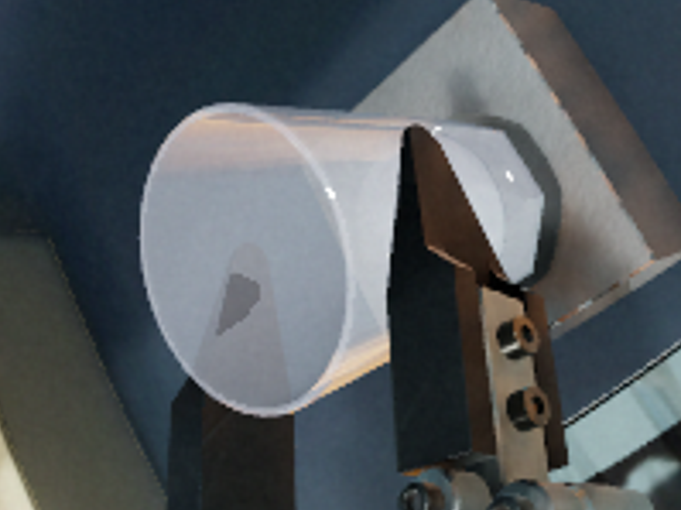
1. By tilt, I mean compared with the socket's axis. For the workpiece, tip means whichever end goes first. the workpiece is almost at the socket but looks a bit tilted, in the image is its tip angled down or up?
its tip is angled up.

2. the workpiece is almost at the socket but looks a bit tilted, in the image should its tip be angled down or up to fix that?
its tip should be angled down.

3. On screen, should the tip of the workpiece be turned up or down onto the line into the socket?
down
